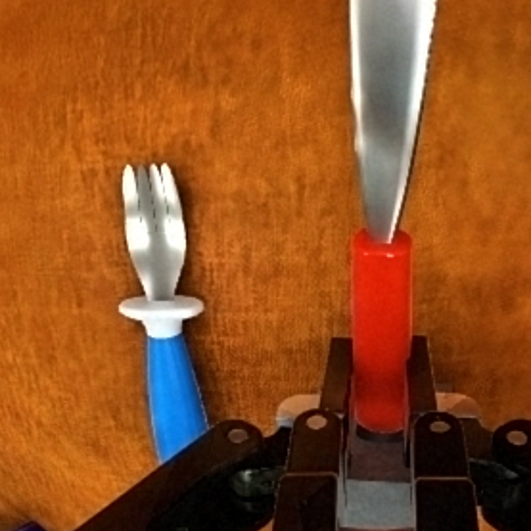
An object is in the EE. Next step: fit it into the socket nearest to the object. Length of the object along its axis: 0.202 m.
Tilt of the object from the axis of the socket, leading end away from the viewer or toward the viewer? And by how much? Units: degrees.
19 deg away

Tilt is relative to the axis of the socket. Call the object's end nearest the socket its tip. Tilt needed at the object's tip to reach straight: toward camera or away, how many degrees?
Toward, 19°

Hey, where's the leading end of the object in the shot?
(382, 425)

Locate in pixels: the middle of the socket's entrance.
(382, 431)

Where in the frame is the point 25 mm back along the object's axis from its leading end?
(382, 381)

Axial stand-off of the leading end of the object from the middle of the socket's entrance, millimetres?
2 mm

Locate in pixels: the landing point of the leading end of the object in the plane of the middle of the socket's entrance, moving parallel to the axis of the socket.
(382, 431)

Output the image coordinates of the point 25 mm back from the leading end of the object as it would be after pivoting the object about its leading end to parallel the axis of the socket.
(381, 364)
